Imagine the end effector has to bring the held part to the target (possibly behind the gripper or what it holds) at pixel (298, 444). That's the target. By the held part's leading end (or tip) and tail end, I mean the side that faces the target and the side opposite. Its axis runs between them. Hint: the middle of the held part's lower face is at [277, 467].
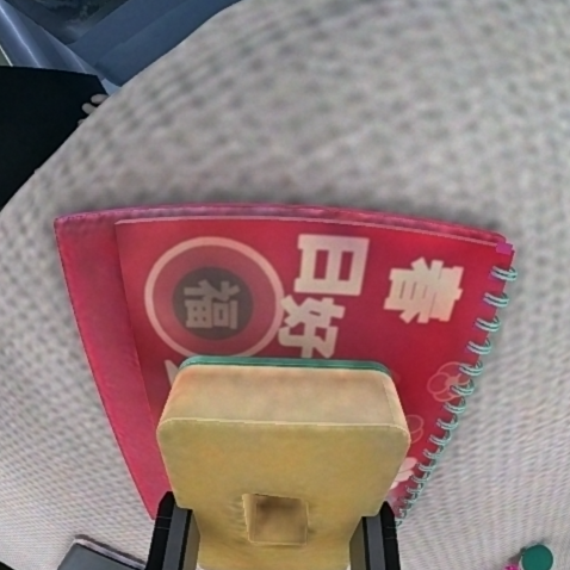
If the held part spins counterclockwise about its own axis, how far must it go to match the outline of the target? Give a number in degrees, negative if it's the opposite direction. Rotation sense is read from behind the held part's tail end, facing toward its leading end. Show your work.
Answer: Across its leading end, its midline runs from [192, 462] to [362, 469]
Matched to the target, that would run from [193, 462] to [362, 469]
So it's rolled about 0°
Answer: 0
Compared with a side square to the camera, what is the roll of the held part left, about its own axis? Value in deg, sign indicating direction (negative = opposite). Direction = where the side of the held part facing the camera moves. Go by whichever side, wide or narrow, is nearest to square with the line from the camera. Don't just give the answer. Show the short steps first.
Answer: Across its leading end, its midline runs from [192, 462] to [362, 469]
Square to the camera, that would run from [193, 463] to [362, 468]
So it's rolled about 1° right
Answer: -1
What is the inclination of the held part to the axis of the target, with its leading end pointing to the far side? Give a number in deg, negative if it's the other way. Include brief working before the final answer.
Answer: If it were straight, the held part would be seen about 53° from end-on
It's seen about 54° from end-on
Its tail end leans 54 - 53 = 1° to the far side, so its leading end points to the near side
Answer: -1
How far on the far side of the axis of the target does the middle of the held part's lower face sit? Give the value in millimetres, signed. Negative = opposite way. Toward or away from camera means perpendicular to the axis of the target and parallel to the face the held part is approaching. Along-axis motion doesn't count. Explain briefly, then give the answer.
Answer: Leading end at [277, 467], target at [298, 444]
Gap along the axis ≈ 22.5 mm
Pushed straight on, it lands at [280, 427]
Its miss has a component of 16.3 px to the near side
Scale that way ≈ 1.43 px/mm
Offset = 16.3 / 1.43 = 11.4 mm
Answer: -11.4
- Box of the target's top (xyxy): [104, 220, 517, 539]
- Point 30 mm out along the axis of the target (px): [298, 498]
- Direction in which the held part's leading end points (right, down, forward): [0.04, -0.62, 0.78]
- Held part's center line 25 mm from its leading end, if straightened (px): [274, 520]
